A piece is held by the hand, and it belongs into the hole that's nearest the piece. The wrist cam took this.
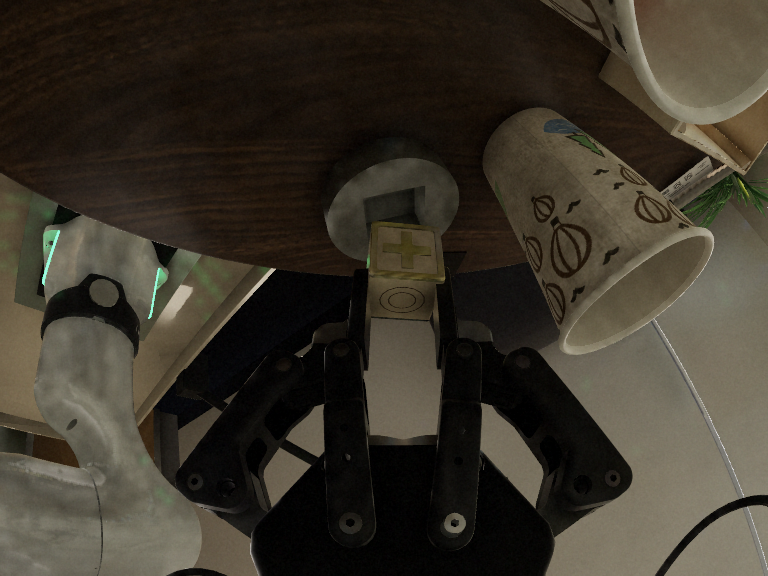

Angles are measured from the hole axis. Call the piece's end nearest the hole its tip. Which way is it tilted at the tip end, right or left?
right
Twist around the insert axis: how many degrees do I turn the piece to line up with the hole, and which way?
9°, counterclockwise
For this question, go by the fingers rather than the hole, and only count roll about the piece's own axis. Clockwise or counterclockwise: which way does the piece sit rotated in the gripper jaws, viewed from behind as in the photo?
Clockwise
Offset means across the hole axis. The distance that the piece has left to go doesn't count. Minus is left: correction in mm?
3 mm
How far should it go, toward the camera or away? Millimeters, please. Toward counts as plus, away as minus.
-12 mm
